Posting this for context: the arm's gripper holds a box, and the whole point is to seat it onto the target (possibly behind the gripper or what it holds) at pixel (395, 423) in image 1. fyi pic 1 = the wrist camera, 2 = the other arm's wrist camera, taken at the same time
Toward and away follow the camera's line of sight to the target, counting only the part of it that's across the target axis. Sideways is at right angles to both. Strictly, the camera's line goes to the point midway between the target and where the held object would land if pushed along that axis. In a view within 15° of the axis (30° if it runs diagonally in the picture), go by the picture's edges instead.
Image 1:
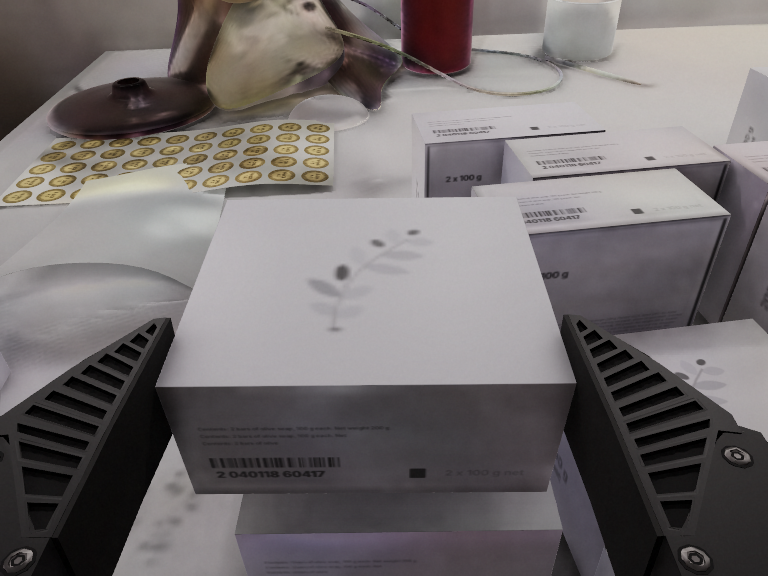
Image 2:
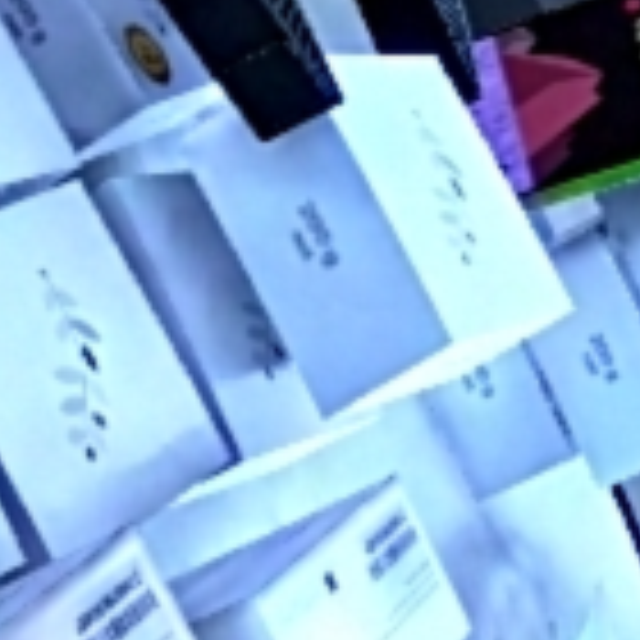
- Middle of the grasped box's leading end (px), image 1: (372, 380)
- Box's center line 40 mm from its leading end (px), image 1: (369, 291)
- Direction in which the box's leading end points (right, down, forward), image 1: [0.01, 0.77, 0.63]
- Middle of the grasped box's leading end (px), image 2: (327, 265)
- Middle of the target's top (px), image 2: (258, 301)
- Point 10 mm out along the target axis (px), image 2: (284, 286)
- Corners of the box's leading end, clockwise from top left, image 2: (175, 142), (327, 131), (458, 377), (323, 422)
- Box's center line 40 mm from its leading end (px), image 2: (429, 198)
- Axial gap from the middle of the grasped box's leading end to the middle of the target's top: 22.7 mm
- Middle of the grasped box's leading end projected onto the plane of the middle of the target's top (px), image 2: (269, 297)
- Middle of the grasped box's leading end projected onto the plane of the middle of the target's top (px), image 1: (375, 424)

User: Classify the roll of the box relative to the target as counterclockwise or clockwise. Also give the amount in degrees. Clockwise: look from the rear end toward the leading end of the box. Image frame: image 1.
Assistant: 0.0°

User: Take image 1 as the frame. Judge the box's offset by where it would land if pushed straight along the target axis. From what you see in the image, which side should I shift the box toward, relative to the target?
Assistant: The right

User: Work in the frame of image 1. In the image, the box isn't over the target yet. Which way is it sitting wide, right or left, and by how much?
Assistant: Left, 7.6 mm

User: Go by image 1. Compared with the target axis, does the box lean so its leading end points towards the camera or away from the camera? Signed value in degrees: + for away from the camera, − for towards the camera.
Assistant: +3.0

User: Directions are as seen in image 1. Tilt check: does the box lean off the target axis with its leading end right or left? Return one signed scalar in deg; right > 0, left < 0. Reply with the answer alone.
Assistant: -0.7

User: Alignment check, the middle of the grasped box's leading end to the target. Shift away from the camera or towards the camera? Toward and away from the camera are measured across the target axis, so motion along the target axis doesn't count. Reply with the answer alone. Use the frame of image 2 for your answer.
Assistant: Towards

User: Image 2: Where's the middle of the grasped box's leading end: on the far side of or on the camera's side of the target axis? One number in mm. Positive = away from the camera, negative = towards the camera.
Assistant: +7.6
